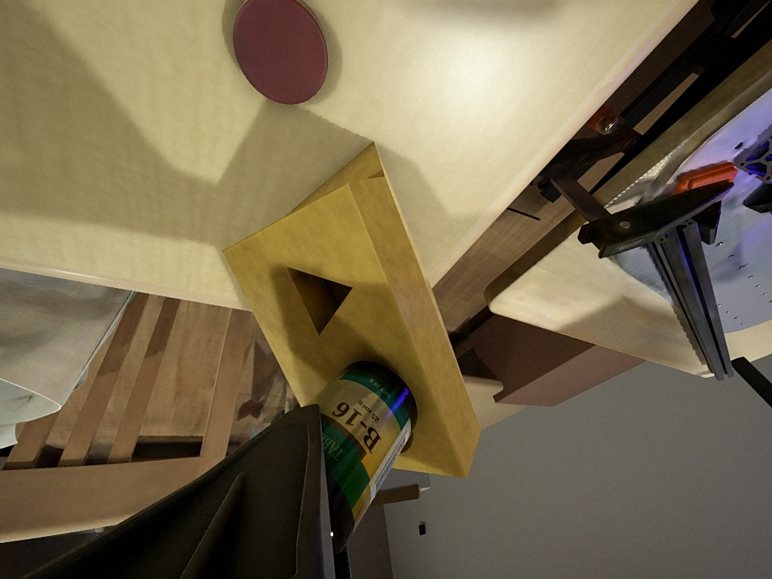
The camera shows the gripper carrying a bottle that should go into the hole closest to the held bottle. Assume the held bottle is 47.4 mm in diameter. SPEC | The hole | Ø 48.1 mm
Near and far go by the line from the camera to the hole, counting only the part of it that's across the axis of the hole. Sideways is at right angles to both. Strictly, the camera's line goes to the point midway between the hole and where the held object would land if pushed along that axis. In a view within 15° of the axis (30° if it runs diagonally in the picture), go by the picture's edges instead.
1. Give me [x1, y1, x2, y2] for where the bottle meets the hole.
[280, 310, 500, 530]
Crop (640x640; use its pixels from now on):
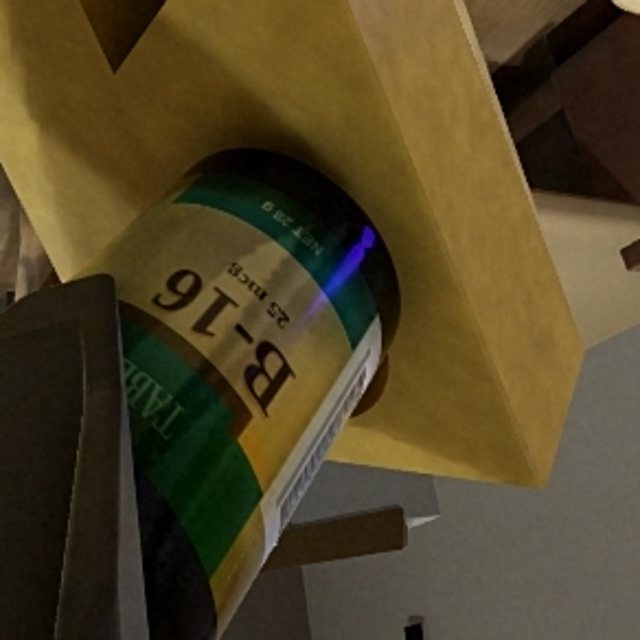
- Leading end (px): (289,253)
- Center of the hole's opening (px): (275,321)
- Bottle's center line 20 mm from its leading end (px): (228,327)
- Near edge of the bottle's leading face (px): (341,179)
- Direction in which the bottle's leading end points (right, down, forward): [0.48, -0.33, 0.81]
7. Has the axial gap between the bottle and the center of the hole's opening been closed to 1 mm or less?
Yes
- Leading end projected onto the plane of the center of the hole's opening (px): (291,250)
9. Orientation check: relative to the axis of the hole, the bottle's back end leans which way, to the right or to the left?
Left
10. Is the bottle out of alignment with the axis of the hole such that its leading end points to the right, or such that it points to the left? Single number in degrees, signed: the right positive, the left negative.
2.0
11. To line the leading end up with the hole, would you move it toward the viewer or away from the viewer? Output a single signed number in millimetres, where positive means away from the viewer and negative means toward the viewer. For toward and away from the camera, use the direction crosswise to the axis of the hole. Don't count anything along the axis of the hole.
19.3
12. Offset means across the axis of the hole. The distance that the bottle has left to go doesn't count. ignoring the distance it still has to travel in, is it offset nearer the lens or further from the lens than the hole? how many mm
nearer the lens, 19.3 mm
